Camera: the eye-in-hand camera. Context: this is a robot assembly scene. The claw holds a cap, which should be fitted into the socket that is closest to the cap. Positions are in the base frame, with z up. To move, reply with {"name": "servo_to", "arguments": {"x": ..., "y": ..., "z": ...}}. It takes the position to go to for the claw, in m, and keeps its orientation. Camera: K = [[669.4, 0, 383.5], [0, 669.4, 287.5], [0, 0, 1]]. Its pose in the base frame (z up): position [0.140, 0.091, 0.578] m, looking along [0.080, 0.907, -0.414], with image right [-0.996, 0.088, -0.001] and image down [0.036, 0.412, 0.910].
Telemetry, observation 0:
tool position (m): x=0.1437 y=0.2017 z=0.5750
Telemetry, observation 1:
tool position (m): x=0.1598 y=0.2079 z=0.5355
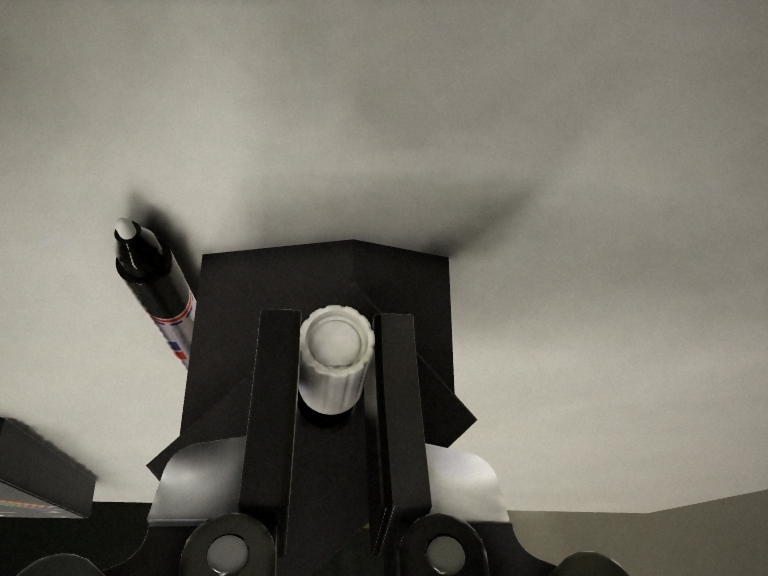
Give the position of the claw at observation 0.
x=0.1437 y=0.2017 z=0.5750
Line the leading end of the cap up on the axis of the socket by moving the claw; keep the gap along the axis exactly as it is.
{"name": "servo_to", "arguments": {"x": 0.1615, "y": 0.2090, "z": 0.5399}}
